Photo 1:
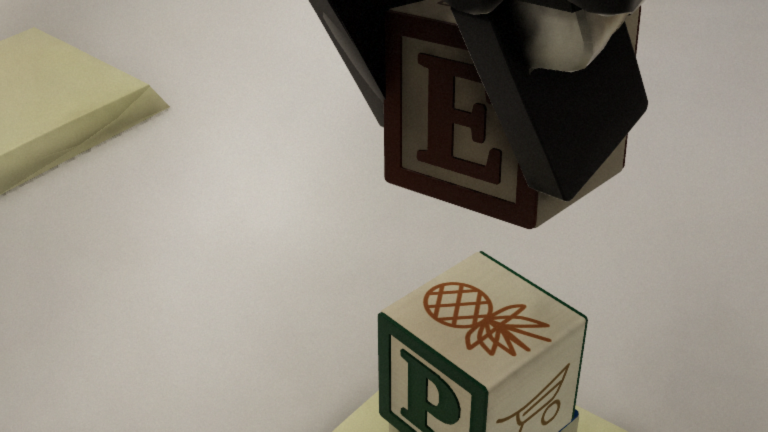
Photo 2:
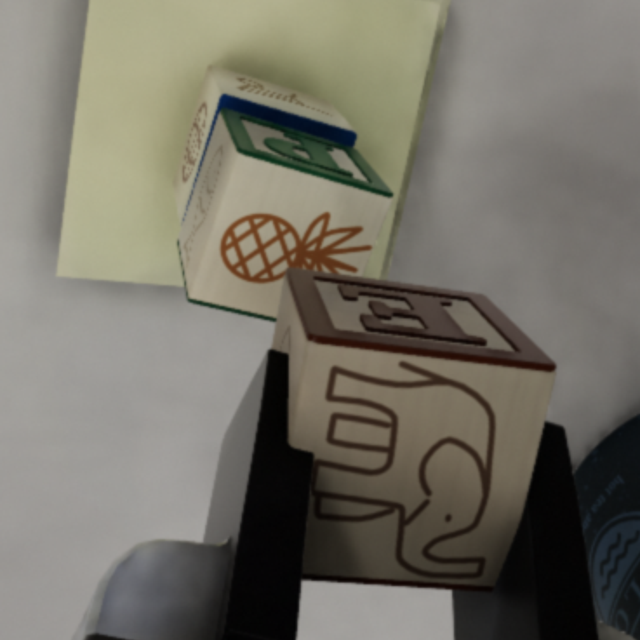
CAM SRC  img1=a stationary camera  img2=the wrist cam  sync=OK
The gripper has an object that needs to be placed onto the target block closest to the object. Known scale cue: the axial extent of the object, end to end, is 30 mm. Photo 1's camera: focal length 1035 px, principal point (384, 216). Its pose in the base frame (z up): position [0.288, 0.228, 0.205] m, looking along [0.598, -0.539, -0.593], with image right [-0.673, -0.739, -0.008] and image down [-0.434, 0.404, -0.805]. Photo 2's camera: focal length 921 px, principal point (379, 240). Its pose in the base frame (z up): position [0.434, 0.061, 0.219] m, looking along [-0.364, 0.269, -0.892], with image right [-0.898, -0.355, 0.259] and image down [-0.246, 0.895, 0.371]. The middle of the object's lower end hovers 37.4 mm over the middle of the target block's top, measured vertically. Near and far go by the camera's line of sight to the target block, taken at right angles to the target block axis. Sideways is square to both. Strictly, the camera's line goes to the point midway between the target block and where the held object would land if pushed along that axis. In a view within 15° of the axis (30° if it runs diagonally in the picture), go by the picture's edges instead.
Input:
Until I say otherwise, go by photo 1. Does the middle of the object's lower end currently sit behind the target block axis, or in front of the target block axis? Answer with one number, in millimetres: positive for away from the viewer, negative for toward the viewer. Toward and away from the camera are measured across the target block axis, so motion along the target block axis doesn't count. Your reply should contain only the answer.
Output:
-7

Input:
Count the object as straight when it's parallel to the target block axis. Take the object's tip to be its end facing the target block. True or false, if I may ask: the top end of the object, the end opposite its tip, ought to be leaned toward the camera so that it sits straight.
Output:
True

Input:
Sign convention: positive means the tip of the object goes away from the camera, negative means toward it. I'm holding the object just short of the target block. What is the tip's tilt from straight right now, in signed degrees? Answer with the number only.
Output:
-10

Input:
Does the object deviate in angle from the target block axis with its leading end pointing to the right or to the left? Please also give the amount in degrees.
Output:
Right, 1°

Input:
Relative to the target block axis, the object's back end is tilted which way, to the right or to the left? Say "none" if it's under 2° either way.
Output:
none

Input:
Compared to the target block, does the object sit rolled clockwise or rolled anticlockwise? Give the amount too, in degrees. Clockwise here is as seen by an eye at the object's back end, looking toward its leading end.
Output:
Anticlockwise, 9°

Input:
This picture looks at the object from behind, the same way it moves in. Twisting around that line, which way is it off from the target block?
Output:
Counterclockwise.

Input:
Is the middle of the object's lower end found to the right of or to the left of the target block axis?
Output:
Right

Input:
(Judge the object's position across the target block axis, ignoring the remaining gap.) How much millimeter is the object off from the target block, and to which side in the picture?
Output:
2 mm to the right
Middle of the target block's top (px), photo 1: (482, 314)
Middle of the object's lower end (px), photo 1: (505, 176)
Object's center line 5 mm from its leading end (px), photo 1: (506, 149)
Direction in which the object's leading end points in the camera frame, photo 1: [0.01, 0.90, 0.44]
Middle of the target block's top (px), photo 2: (292, 248)
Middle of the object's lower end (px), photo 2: (368, 377)
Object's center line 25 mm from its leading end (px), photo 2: (404, 454)
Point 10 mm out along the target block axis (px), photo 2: (302, 270)
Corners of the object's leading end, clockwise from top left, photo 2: (285, 265), (485, 293), (444, 478), (251, 461)
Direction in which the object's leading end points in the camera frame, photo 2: [-0.18, -0.23, 0.96]
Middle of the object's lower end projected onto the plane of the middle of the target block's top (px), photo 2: (317, 273)
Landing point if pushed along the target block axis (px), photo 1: (493, 338)

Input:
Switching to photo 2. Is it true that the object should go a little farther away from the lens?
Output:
No

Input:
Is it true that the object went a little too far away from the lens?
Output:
Yes
